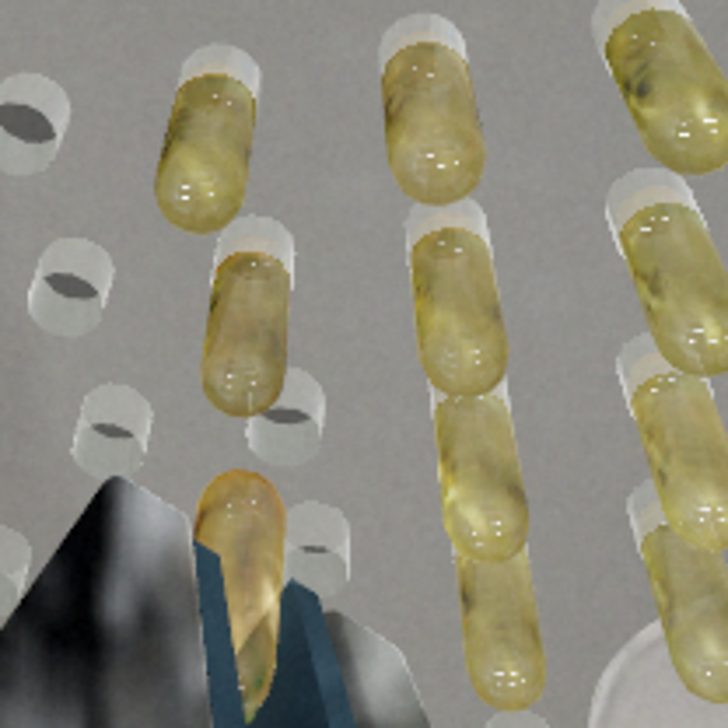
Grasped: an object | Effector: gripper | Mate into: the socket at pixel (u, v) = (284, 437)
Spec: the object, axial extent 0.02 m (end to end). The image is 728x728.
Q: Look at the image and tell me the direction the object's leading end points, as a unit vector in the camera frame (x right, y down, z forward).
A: [0.13, -0.41, 0.90]
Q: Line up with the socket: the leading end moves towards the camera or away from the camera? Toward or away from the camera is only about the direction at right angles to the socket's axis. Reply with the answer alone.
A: Away
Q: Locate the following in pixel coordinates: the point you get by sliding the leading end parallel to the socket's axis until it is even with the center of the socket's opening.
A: [257, 337]
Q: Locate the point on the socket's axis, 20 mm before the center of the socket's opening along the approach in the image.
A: [274, 626]
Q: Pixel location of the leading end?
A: [243, 485]
